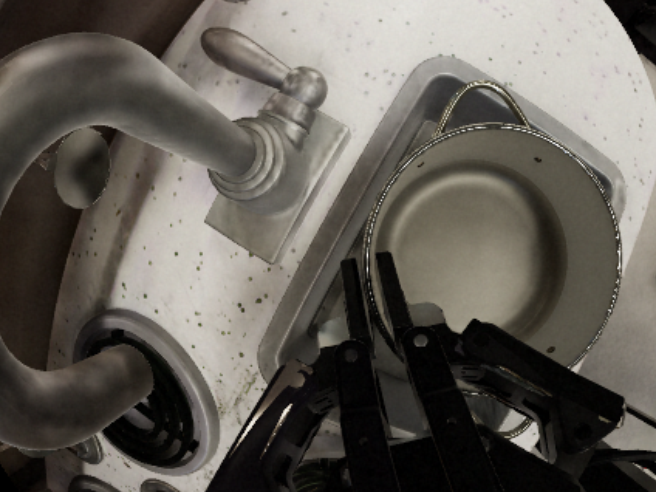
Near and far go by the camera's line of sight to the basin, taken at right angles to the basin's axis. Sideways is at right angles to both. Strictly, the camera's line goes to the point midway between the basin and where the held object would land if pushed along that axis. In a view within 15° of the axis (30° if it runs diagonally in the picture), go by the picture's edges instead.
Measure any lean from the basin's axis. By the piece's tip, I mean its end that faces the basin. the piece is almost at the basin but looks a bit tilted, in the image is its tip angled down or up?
its tip is angled down.

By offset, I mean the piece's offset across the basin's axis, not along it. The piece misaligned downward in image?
No

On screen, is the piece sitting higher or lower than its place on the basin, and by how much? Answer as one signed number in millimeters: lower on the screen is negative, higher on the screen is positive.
+11.2 mm

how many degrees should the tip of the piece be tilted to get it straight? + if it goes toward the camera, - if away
+2°

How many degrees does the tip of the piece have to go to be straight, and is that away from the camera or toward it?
2°, toward the camera

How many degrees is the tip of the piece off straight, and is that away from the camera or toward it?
2°, away from the camera
